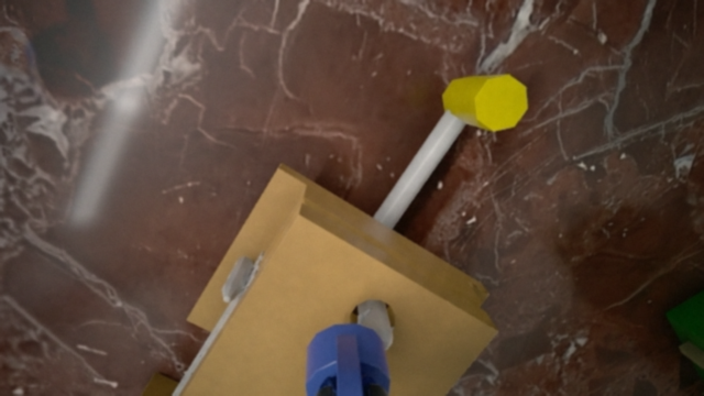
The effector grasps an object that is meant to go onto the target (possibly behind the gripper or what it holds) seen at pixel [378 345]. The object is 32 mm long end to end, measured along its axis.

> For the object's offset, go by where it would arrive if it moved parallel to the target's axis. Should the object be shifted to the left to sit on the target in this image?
No

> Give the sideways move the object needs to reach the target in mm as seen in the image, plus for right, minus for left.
+9.2 mm

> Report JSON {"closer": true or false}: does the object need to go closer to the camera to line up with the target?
{"closer": false}

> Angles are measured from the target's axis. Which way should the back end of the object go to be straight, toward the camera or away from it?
Toward the camera, by 12°.

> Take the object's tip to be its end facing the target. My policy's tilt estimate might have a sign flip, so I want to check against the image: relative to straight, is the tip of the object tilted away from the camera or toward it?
The tip is tilted toward the camera.
